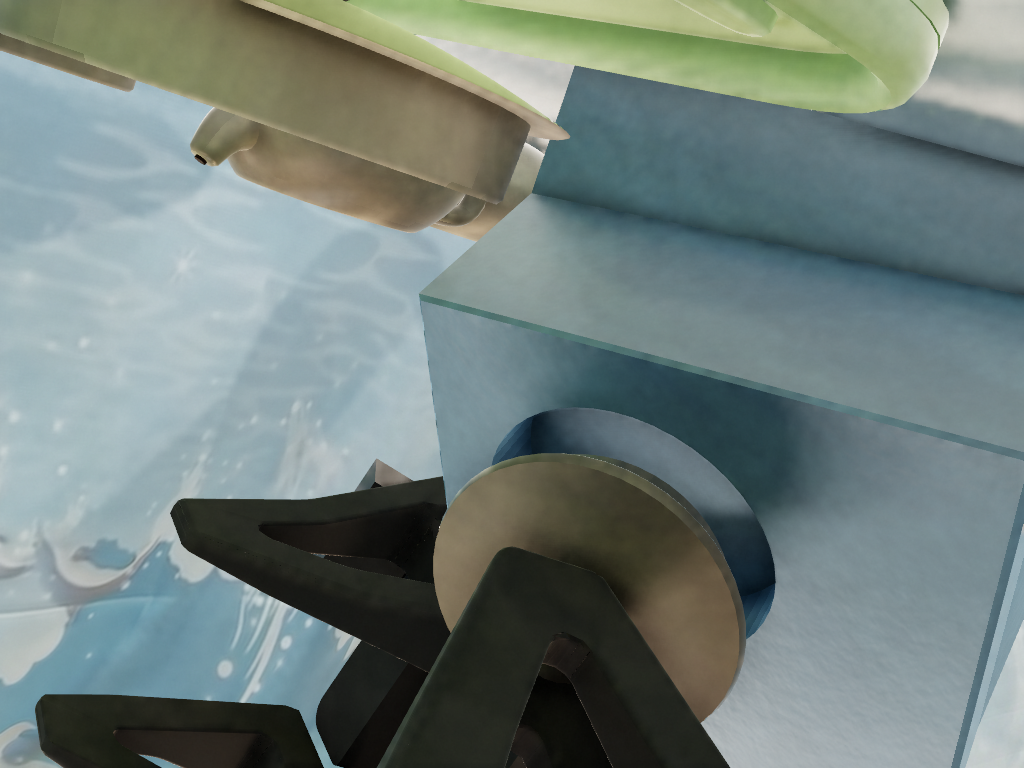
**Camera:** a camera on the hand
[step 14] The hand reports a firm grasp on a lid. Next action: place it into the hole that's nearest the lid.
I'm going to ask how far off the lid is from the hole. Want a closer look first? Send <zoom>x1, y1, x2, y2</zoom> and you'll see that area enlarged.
<zoom>400, 258, 910, 768</zoom>
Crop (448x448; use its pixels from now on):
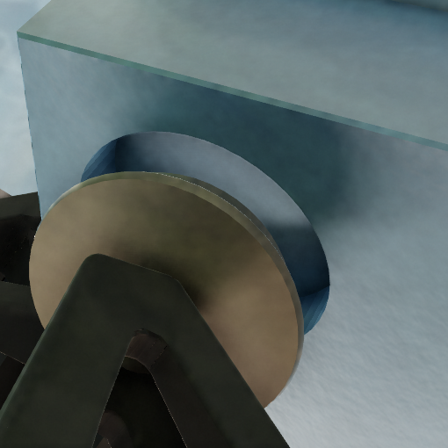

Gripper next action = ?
Swing the lid's tail end 13 degrees away from the camera, pivoting on its leading end. Then slide it straight in.
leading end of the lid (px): (181, 272)
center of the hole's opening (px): (197, 245)
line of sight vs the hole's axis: 50 degrees
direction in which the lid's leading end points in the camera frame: [0.42, -0.39, 0.82]
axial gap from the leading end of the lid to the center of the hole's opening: 7 mm
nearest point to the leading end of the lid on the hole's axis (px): (178, 272)
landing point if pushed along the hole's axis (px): (199, 245)
